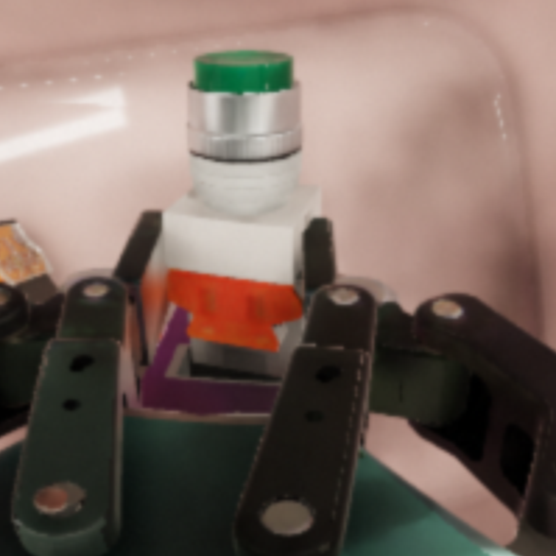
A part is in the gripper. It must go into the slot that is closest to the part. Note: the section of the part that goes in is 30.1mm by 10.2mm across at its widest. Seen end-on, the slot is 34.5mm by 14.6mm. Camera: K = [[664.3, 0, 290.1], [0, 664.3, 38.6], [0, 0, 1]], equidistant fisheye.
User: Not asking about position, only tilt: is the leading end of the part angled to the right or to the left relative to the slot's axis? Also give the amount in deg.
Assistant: 0 degrees
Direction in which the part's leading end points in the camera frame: [0.00, 0.99, 0.13]
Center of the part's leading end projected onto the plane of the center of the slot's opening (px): (251, 364)
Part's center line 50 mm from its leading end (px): (246, 189)
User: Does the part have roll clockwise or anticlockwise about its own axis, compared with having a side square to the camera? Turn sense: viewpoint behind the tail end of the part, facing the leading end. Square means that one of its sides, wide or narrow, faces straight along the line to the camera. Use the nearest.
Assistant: Clockwise
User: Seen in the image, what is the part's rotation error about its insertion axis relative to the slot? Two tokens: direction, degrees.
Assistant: clockwise 11
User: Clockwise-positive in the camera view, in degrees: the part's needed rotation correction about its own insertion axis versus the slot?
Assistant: -11°
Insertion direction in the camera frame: [0.00, 0.99, 0.10]
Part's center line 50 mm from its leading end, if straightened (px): (246, 188)
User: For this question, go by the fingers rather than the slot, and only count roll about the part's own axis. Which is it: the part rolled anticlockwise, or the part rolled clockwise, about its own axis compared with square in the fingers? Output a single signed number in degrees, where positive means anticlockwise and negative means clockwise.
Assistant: -15
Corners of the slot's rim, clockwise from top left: (187, 347), (311, 353), (309, 383), (176, 375)
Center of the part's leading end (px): (251, 361)
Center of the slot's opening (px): (245, 365)
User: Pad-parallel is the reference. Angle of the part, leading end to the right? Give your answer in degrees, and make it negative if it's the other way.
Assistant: 0
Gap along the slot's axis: 1.1 mm
